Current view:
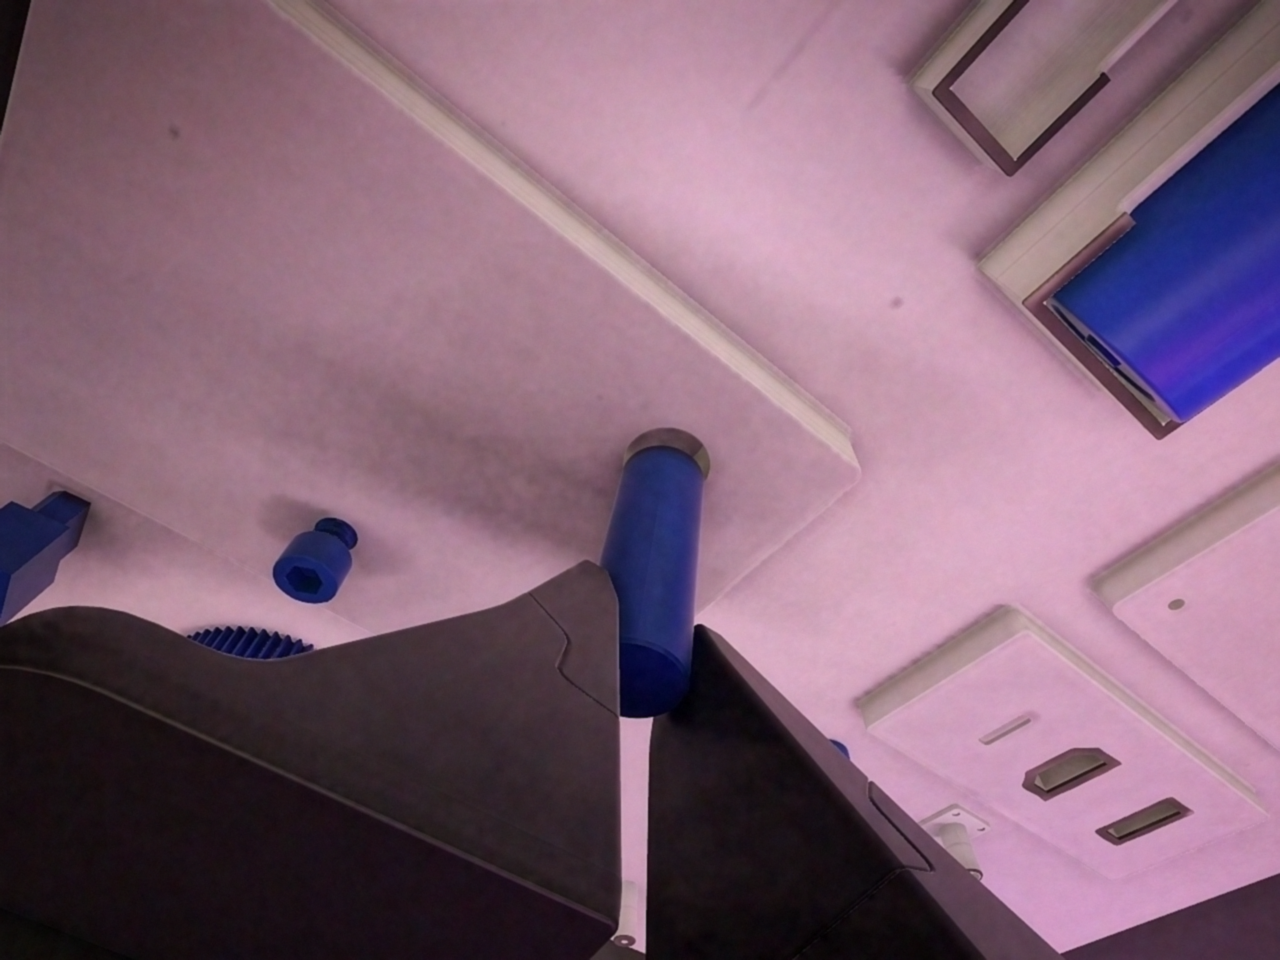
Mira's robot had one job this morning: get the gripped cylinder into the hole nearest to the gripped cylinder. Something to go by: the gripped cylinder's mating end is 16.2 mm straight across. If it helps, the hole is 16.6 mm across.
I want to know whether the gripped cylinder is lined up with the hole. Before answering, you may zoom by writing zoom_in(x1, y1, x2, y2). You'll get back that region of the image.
zoom_in(420, 280, 860, 720)
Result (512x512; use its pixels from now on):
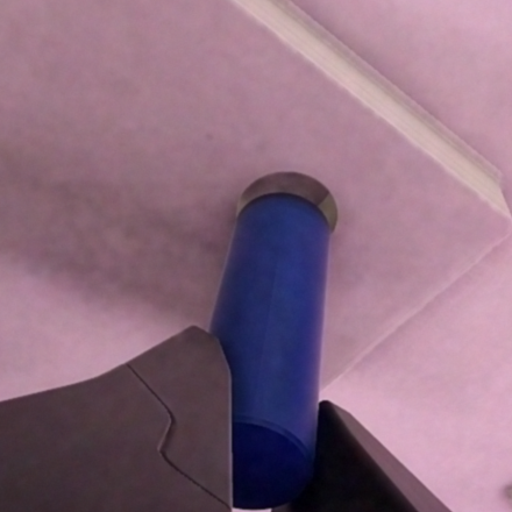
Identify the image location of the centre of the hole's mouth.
(286, 216)
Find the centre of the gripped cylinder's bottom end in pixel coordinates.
(282, 232)
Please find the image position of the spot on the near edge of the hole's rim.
(287, 172)
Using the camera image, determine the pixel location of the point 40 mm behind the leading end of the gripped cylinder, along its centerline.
(254, 407)
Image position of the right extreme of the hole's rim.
(337, 217)
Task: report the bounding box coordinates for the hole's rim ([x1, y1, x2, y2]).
[237, 172, 336, 257]
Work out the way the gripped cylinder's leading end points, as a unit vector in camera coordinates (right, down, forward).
[0.12, -0.55, 0.82]
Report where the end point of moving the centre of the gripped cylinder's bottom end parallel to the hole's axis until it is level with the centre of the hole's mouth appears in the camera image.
(282, 225)
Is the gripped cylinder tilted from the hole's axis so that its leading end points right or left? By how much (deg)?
Right, 4°
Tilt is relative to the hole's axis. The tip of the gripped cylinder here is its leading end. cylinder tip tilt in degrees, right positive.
4
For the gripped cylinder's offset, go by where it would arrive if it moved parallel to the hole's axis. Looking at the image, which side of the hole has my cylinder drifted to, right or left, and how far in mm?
Left, 0.6 mm
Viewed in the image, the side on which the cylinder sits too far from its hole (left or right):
Left
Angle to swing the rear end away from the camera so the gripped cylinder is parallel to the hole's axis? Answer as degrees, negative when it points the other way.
0
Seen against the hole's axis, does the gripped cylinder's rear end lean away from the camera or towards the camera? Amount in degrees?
0°
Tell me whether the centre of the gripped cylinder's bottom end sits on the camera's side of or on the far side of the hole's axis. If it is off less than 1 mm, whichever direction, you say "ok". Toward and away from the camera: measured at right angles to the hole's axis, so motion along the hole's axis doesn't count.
Far side
